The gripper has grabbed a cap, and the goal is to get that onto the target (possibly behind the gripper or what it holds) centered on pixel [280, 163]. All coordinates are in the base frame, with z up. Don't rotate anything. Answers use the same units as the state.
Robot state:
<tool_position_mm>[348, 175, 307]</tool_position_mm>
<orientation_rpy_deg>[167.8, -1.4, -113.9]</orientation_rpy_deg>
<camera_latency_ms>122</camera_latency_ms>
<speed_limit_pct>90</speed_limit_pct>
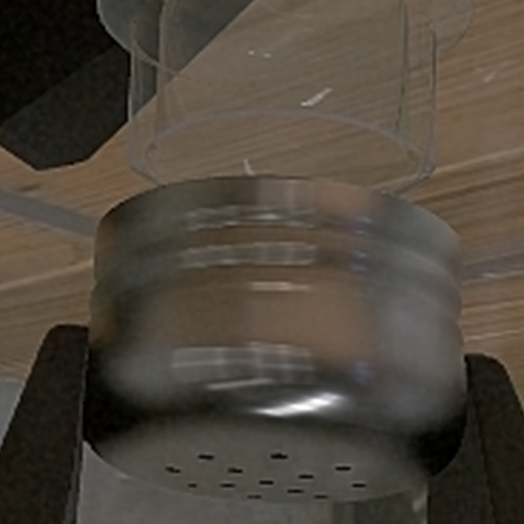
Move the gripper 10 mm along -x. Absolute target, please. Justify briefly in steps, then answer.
Now at [348, 175, 307]
Move by [-10, 0, 0]
x: 348 - 10 = 338
y: 175 + 0 = 175
z: 307 + 0 = 307
=> [338, 175, 307]
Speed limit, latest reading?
90%
